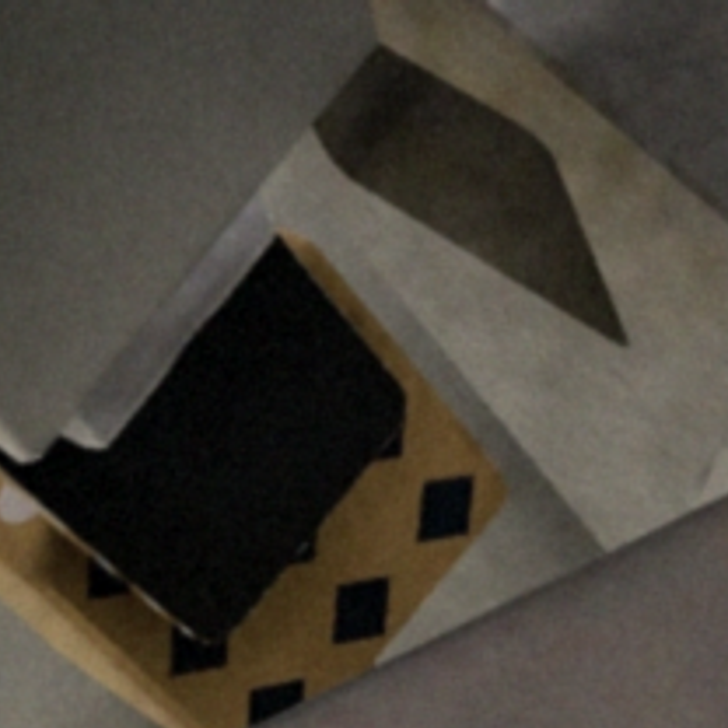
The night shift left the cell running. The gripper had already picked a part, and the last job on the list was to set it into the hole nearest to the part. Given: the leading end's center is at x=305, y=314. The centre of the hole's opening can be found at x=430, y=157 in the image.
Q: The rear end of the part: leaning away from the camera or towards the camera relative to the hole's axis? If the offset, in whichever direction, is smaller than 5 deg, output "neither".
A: neither

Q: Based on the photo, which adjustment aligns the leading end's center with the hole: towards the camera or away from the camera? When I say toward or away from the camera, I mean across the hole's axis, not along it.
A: Away

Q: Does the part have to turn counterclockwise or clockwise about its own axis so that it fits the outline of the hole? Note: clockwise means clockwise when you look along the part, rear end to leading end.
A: Clockwise

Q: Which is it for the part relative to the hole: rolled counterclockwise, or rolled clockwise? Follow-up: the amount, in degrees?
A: 22 deg counterclockwise

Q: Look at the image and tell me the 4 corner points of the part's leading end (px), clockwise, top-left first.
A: x=85, y=136, x=313, y=232, x=527, y=493, x=298, y=379

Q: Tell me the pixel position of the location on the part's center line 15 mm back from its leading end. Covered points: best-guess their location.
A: x=171, y=471

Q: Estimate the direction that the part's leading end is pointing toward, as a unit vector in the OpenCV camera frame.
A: [0.63, -0.76, 0.14]

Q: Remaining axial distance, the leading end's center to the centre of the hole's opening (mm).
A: 16 mm

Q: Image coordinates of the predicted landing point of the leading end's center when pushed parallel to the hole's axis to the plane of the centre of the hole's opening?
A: x=440, y=151

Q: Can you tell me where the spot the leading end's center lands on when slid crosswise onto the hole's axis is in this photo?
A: x=297, y=317
